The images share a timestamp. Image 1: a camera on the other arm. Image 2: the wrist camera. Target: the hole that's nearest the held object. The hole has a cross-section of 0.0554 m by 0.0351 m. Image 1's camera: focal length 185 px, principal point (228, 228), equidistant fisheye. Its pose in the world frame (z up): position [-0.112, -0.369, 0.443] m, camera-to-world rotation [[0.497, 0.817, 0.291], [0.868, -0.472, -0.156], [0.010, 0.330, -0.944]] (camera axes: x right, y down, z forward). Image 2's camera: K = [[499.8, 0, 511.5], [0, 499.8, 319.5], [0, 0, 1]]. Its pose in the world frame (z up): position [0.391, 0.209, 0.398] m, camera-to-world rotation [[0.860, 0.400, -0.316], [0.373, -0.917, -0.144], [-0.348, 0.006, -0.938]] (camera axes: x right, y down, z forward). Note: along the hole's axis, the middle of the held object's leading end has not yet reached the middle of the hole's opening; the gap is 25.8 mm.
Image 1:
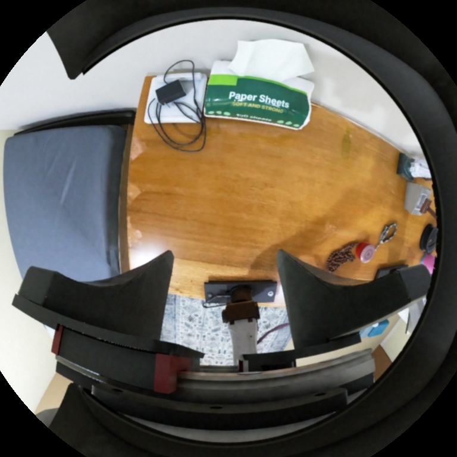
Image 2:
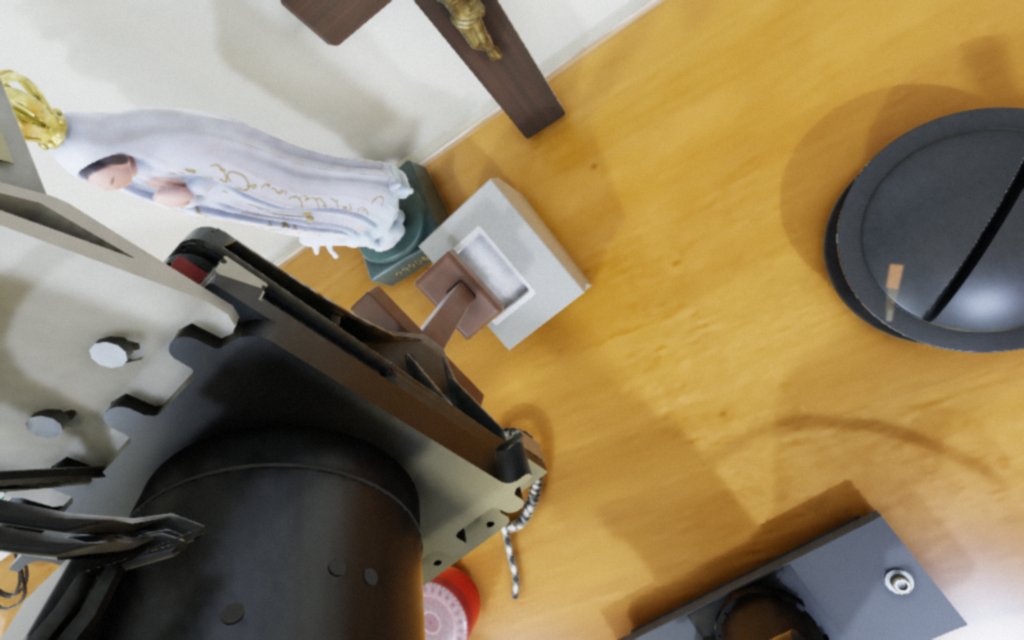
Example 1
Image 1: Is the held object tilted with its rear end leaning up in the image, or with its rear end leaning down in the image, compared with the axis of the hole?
down
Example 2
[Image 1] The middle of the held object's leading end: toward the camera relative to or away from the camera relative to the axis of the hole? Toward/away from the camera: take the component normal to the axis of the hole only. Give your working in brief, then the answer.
Image 1: leading end at (424, 204), hole at (421, 202)
Image 2: leading end at (461, 292), hole at (487, 276)
Let g be the gap along the axis, d the offset away from image 1's camera, and s the offset downward in image 1
s ≈ -0.3 mm
In image 1 it looks 15.8 mm out along the axis: 0.87 g + 0.49 d = 15.8
In image 2 it looks 20.2 mm out along the axis: 0.31 g - 0.91 d + 0.28 s = 20.2
Solving: g = 25.8 mm, d = -13.5 mm
Answer: toward
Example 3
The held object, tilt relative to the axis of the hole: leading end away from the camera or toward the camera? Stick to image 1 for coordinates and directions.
toward
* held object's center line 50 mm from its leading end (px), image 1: (433, 214)
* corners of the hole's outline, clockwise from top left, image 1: (421, 194), (426, 195), (420, 209), (415, 208)
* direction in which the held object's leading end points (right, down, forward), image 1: [-0.03, -0.66, 0.75]
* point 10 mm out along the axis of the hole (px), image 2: (484, 279)
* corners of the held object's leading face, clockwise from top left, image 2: (418, 278), (452, 247), (505, 306), (470, 335)
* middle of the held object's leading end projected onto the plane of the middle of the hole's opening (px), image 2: (471, 284)
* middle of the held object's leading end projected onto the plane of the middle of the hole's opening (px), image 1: (419, 200)
